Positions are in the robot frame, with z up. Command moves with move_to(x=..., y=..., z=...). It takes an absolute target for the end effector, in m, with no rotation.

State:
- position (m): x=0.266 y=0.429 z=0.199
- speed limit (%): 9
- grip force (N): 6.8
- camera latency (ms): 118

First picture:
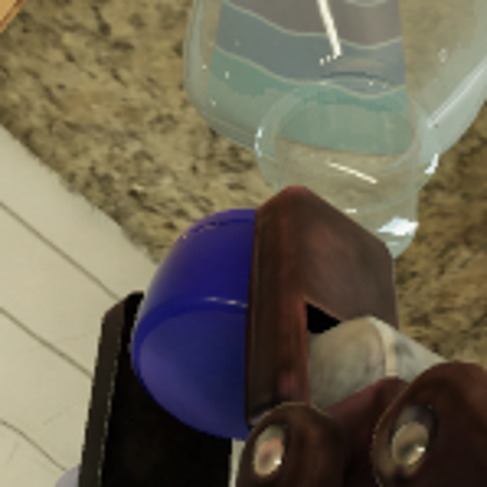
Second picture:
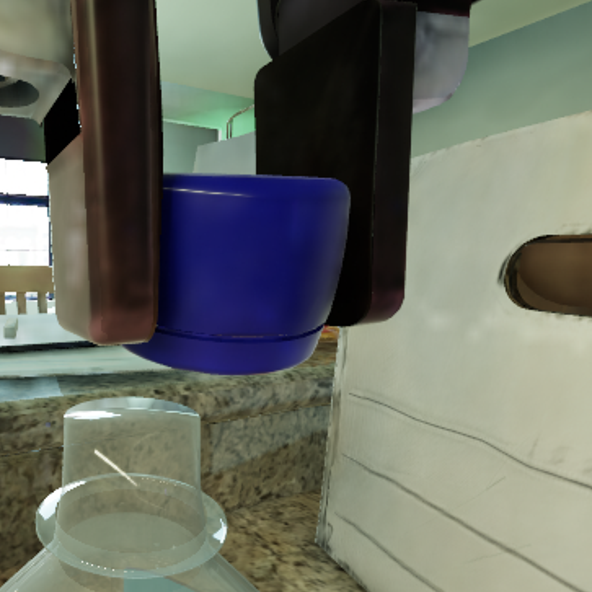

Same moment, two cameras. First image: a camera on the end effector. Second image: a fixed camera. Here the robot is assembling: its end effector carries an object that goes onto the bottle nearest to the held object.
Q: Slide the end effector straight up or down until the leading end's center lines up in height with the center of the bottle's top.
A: move_to(x=0.266, y=0.429, z=0.185)
